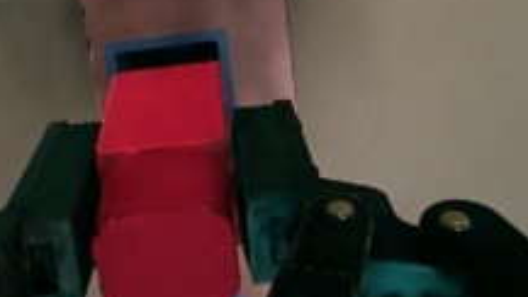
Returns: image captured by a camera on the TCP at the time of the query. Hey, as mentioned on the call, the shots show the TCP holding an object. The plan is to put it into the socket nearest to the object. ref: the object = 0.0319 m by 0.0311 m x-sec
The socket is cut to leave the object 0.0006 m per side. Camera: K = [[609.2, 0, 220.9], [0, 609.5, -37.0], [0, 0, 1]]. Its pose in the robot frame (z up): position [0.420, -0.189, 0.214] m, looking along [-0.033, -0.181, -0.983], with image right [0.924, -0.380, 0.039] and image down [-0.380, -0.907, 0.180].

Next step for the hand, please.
Swing the object's rear end 7° closer to the camera, pivoting on its leading end. Move the object 0.8 mm left. Then push it straight in.

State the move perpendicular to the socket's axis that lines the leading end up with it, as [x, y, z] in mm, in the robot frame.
[-0.6, 0.7, 0.0]

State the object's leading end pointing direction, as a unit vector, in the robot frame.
[0.04, 0.13, -0.99]

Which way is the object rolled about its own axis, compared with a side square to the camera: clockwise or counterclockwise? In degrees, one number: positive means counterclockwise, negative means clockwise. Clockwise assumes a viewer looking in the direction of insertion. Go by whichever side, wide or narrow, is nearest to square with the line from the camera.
9

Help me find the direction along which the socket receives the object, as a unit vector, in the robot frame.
[0.00, 0.00, -1.00]

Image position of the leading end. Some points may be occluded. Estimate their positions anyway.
[173, 114]

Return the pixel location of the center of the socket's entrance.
[172, 95]

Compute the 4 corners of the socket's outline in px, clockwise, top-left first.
[114, 52], [216, 40], [228, 137], [129, 149]

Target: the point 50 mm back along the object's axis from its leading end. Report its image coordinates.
[168, 237]

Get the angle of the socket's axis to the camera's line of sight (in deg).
23°

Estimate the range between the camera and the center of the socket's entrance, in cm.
19.9 cm

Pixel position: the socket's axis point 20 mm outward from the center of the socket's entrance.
[170, 123]

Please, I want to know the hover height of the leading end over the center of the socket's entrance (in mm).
13.1 mm

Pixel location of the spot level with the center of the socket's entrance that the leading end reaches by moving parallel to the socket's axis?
[175, 96]

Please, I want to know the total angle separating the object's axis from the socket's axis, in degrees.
8°
